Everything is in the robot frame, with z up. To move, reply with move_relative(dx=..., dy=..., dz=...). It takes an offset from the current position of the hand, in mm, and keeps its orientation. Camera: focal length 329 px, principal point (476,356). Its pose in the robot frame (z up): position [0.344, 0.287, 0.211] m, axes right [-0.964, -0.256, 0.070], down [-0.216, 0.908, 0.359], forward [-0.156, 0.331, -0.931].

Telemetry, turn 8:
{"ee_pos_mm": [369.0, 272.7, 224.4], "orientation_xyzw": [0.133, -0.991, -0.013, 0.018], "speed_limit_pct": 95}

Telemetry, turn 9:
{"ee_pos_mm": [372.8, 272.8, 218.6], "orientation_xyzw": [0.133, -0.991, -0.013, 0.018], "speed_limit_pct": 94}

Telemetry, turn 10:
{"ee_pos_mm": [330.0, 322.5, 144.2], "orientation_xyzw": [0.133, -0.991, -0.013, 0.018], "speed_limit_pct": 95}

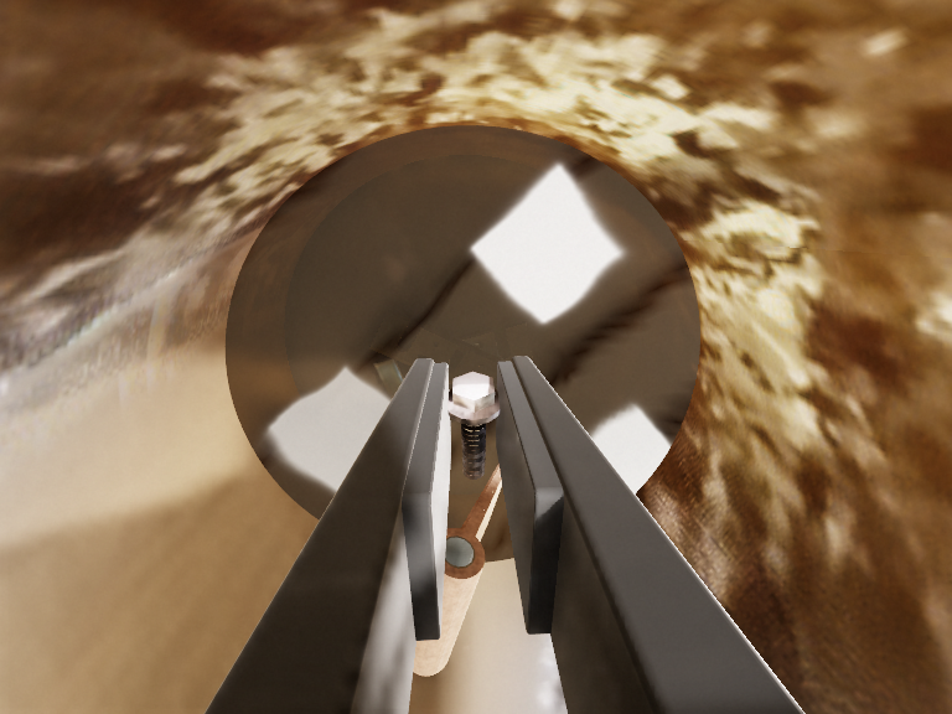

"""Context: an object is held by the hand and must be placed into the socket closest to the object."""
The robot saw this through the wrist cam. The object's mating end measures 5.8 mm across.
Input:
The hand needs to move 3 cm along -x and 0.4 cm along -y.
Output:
move_relative(dx=-30.0, dy=-4.0, dz=0.0)
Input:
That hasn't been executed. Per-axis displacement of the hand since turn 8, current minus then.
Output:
[-39.0, 49.8, -80.2]
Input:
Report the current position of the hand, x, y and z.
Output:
[330.0, 322.5, 144.2]
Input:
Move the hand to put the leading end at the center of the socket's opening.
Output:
move_relative(dx=-1.9, dy=24.6, dz=2.5)
